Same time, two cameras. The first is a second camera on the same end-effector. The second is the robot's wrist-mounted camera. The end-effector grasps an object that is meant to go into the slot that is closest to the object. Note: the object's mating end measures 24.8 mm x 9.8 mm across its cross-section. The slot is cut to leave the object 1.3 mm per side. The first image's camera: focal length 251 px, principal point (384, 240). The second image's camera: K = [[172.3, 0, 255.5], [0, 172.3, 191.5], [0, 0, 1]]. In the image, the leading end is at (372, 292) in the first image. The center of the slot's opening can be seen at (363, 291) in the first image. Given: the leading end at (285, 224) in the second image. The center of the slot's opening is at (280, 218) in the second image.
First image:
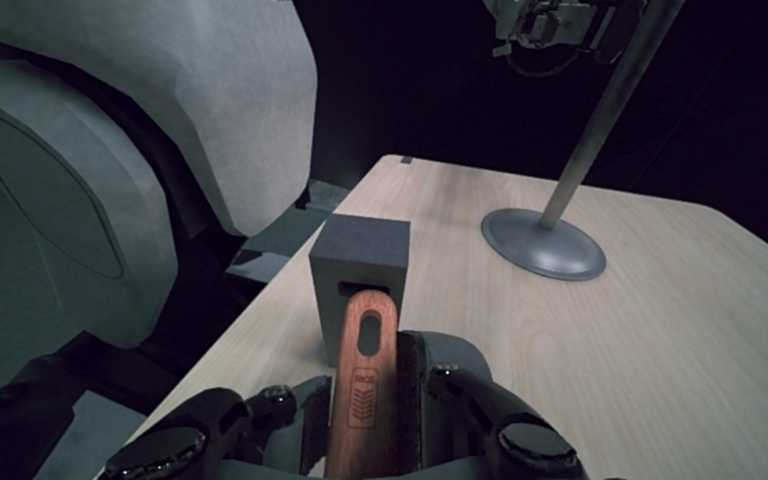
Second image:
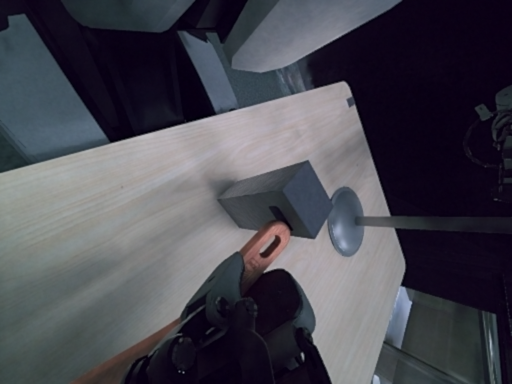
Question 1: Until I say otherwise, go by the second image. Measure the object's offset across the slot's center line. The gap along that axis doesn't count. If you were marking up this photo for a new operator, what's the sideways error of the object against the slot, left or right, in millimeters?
Right, 5.7 mm
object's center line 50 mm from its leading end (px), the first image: (363, 411)
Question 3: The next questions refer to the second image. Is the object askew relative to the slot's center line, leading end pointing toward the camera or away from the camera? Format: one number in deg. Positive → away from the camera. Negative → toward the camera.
-17
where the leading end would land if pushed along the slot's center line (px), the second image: (286, 223)
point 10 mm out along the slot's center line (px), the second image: (273, 227)
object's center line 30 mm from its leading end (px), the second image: (258, 252)
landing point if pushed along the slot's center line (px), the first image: (373, 289)
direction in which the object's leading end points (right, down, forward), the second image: [0.71, -0.68, 0.21]
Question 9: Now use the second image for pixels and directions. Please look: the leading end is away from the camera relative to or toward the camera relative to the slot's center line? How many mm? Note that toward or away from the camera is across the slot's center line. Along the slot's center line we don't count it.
away, 0.3 mm
